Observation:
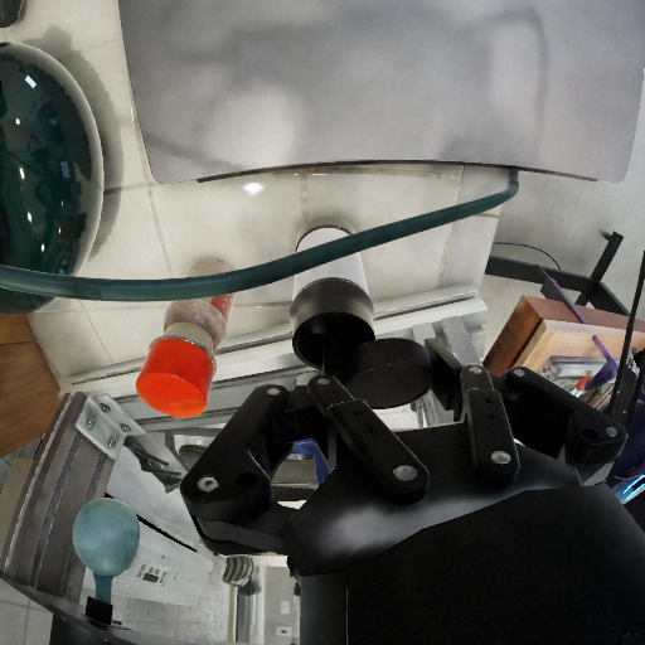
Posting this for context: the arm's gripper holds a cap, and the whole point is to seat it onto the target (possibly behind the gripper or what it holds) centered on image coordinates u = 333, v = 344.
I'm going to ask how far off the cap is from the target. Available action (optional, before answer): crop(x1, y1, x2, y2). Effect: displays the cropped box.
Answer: crop(260, 210, 510, 460)
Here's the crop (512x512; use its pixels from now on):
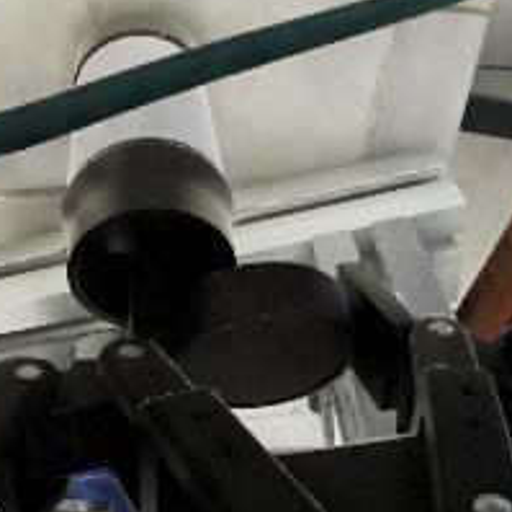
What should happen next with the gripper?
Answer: Tilt the cap's tail end 8° towards the camera, pivoting on its leading end. Move the cap 22.8 mm left and 13.5 mm towards the camera. Then slide it straight on.
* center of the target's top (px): (152, 274)
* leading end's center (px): (255, 317)
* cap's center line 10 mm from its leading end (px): (260, 353)
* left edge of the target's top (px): (68, 287)
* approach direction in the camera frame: [-0.03, -0.66, 0.75]
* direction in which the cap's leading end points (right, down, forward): [-0.02, -0.76, 0.65]
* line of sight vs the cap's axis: 58°
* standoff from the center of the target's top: 6.3 mm
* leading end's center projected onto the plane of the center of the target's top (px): (251, 298)
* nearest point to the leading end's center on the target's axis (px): (153, 294)
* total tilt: 8°
